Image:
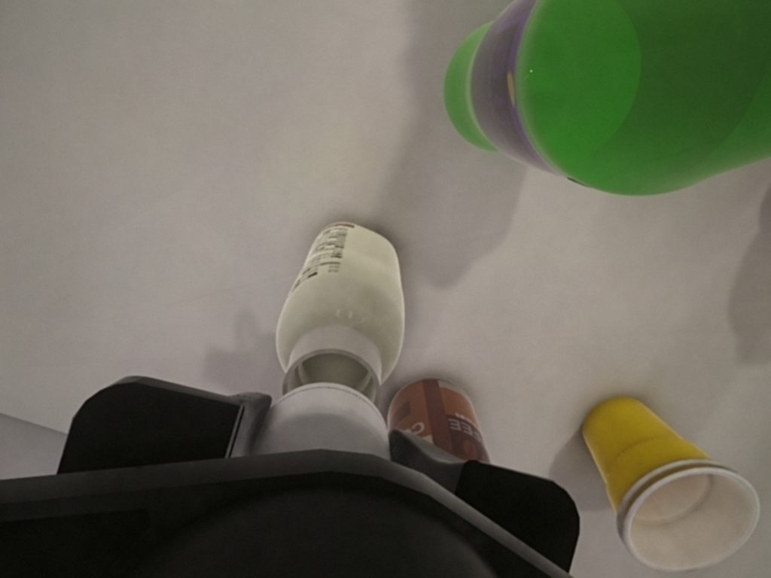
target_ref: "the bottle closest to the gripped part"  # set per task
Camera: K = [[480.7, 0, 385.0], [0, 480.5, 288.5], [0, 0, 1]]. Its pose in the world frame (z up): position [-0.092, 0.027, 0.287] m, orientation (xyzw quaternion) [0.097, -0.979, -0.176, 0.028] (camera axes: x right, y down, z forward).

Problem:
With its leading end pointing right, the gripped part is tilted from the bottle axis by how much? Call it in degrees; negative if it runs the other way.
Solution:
-1

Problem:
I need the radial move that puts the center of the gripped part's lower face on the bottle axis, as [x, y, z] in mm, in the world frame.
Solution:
[0.2, -4.4, 0.0]

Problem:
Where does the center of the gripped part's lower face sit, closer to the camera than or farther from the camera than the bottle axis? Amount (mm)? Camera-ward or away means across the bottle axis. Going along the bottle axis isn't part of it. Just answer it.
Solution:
farther, 4.4 mm

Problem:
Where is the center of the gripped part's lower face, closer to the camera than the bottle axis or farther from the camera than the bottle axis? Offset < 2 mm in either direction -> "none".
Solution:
farther

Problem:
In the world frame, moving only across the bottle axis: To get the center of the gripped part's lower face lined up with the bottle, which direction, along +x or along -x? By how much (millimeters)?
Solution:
+x, 0.2 mm

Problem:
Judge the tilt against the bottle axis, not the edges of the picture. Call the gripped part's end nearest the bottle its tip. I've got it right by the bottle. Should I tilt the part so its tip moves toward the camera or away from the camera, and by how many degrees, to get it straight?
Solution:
Tip toward the camera, 12°

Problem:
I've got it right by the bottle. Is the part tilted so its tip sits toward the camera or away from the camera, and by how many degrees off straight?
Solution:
Tip away from the camera, 12°

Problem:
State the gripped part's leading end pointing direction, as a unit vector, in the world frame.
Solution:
[0.01, 0.20, -0.98]

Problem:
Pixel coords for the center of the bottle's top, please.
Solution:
[331, 392]

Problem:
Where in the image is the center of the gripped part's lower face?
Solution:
[323, 444]

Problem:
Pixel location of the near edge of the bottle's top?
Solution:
[338, 348]

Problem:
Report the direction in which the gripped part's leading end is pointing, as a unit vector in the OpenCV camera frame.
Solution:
[-0.07, -0.16, 0.98]

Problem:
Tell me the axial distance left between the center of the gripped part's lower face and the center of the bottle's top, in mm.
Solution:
21.7 mm

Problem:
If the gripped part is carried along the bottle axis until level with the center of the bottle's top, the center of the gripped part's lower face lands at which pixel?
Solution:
[330, 403]

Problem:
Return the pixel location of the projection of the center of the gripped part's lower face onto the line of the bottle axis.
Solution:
[325, 432]
